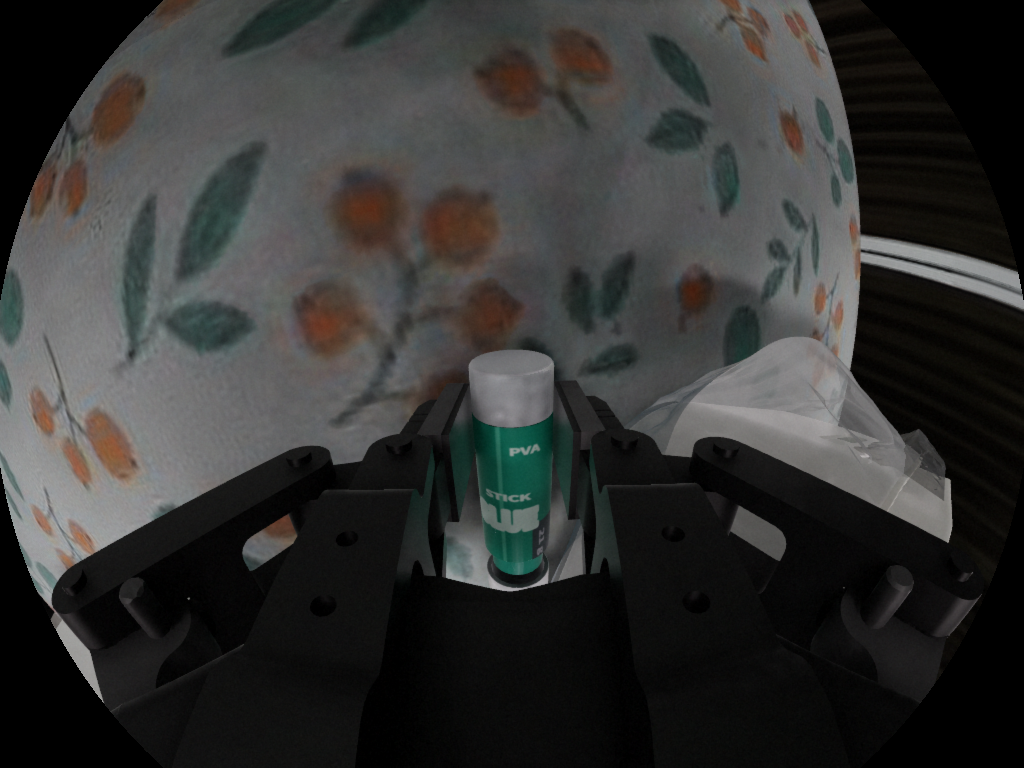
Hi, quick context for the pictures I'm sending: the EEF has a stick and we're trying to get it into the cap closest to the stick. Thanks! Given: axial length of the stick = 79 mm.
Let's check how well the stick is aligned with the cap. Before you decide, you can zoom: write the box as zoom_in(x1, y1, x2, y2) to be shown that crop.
zoom_in(400, 370, 640, 610)
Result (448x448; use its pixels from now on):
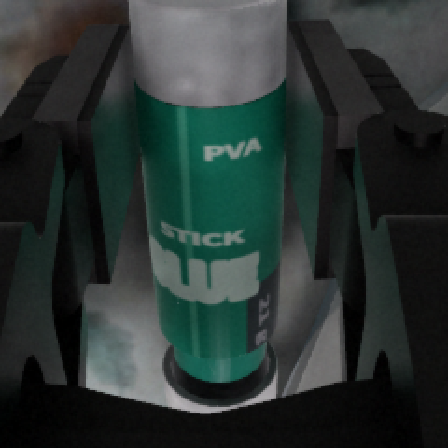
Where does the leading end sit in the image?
[219, 347]
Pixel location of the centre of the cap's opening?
[219, 362]
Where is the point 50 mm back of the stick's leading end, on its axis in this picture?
[213, 150]
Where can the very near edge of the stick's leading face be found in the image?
[221, 383]
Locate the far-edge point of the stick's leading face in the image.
[218, 315]
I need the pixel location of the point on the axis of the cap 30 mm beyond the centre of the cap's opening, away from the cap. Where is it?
[215, 257]
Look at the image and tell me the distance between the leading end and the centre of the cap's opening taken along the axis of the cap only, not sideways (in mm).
2.6 mm
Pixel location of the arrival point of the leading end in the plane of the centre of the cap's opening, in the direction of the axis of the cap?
[219, 355]
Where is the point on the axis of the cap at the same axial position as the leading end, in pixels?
[219, 354]
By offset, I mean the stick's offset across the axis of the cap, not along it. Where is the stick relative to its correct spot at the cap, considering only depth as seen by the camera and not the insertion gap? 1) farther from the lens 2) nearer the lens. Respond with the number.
1
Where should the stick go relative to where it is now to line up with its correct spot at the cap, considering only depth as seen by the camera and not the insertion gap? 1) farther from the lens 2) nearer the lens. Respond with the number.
2
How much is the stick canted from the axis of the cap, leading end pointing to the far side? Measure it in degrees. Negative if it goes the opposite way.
1
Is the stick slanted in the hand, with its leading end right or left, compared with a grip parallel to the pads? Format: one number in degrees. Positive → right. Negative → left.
0
